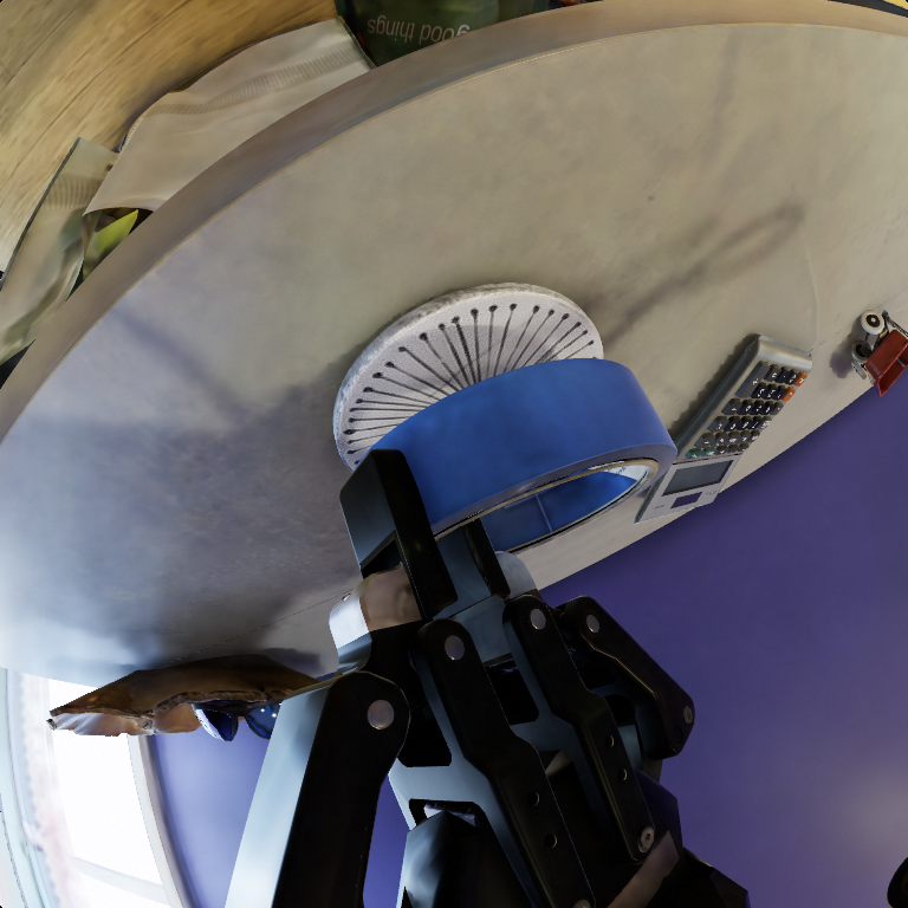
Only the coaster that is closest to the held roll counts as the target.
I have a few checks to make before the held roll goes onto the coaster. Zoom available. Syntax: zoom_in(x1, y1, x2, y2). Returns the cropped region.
zoom_in(260, 40, 810, 590)
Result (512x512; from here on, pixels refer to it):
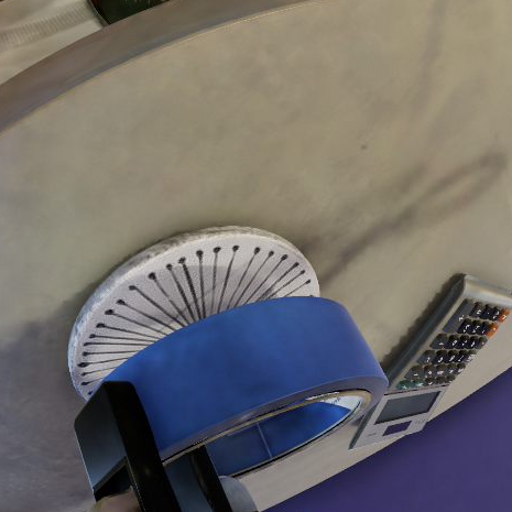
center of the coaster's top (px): x=204, y=349
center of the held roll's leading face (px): x=226, y=383
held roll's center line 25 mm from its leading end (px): x=254, y=452
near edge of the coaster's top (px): x=155, y=256
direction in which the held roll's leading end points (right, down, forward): [-0.32, -0.87, 0.38]
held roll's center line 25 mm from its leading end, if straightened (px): x=257, y=447
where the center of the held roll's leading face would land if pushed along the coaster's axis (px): x=200, y=331
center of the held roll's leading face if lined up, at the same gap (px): x=229, y=400
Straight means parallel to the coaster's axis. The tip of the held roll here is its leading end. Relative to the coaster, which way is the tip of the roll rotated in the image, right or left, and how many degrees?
Right, 4 degrees
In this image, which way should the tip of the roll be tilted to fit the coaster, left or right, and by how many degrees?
Left, 4 degrees
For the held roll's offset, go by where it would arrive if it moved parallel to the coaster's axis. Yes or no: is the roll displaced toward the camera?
Yes
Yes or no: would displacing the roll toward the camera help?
No
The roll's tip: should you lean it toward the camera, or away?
away
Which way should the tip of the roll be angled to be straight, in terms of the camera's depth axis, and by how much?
Away from the camera, 10°
